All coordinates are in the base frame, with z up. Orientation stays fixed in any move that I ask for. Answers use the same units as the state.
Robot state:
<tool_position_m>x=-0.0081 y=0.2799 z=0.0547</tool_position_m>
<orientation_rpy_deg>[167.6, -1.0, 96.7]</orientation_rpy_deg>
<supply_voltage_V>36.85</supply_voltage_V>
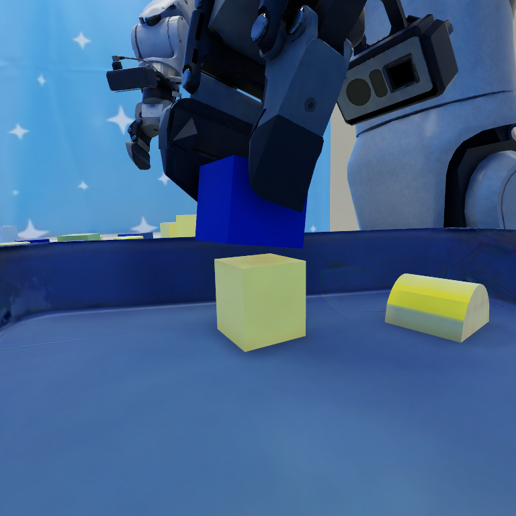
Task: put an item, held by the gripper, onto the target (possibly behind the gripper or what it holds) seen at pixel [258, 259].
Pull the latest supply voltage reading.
36.85 V
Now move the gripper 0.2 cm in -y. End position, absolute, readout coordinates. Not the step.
x=-0.0081 y=0.2779 z=0.0547
